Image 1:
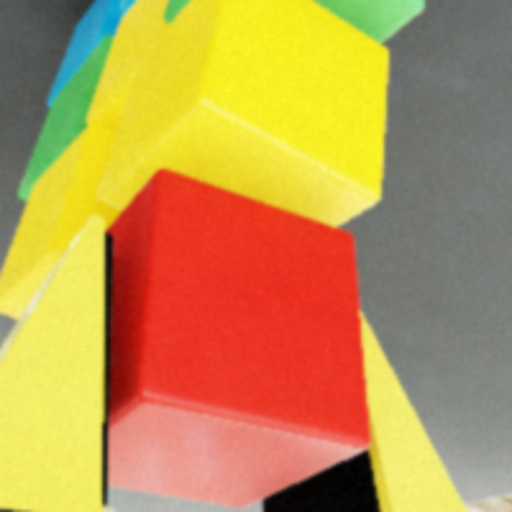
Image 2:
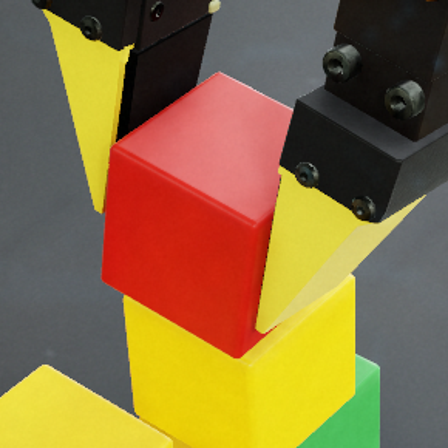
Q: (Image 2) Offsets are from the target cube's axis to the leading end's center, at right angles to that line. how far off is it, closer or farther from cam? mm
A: closer, 4.4 mm

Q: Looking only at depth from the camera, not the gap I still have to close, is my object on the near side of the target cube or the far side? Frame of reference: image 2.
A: It's on the near side.

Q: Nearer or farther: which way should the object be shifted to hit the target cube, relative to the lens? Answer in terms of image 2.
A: Farther

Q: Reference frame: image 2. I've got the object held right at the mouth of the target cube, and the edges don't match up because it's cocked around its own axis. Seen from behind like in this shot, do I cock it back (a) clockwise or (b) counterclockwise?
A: a

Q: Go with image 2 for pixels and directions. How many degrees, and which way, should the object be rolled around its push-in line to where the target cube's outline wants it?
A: 4° clockwise.

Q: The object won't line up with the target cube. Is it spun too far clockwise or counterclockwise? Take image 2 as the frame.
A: It's spun 4° too far counterclockwise.

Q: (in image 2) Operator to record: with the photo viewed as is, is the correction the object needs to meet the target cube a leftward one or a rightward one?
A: Rightward

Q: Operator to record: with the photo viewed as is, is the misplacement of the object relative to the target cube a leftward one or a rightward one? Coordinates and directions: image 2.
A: Leftward

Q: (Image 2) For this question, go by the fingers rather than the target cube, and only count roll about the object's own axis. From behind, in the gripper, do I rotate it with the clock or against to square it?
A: with

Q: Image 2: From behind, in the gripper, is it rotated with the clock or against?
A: against

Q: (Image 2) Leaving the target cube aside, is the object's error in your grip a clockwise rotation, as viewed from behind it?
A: No

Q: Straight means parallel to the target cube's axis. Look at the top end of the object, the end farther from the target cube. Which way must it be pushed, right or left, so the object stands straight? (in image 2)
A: Left
